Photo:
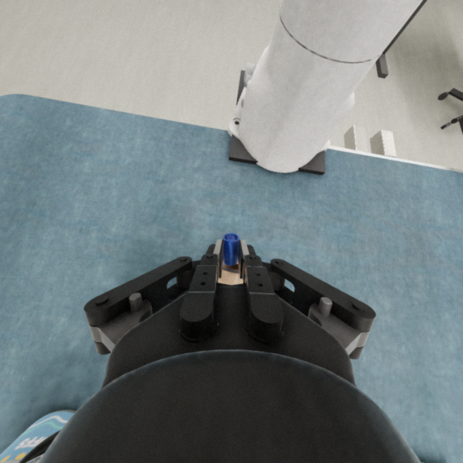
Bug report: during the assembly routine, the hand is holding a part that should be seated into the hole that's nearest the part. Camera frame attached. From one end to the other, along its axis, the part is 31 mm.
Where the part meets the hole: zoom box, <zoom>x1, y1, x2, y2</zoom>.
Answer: <zoom>170, 210, 270, 310</zoom>
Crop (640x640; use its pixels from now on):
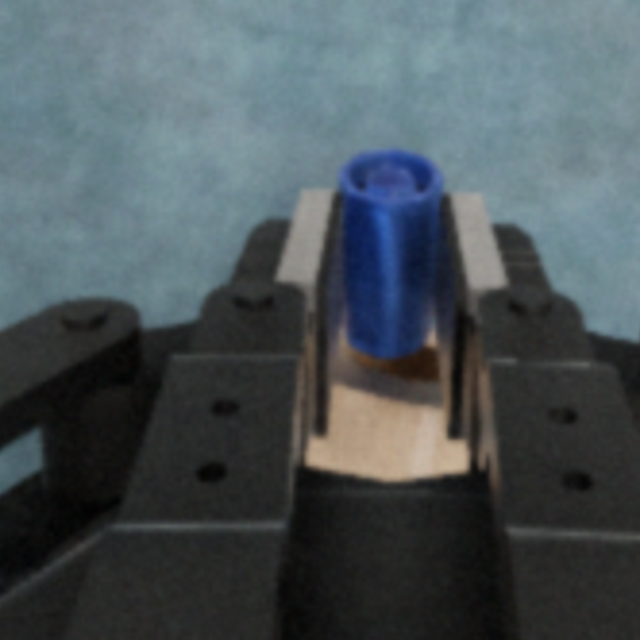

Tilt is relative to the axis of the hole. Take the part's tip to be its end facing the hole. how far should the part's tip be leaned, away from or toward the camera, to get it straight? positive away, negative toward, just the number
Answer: -26.2°

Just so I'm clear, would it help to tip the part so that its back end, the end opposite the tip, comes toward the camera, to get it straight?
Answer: No

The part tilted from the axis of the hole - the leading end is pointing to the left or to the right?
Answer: right

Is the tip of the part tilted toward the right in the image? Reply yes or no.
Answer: yes

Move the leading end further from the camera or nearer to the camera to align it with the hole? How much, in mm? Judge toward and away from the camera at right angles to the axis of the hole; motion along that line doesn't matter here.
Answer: Hard to tell from this view: probably between 3.0 mm nearer and 7.0 mm further. A closer look or another angle would help.
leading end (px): (386, 328)
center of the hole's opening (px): (412, 359)
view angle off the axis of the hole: 73.5°
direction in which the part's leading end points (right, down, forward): [-0.02, 0.87, 0.50]
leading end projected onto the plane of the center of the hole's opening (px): (382, 355)
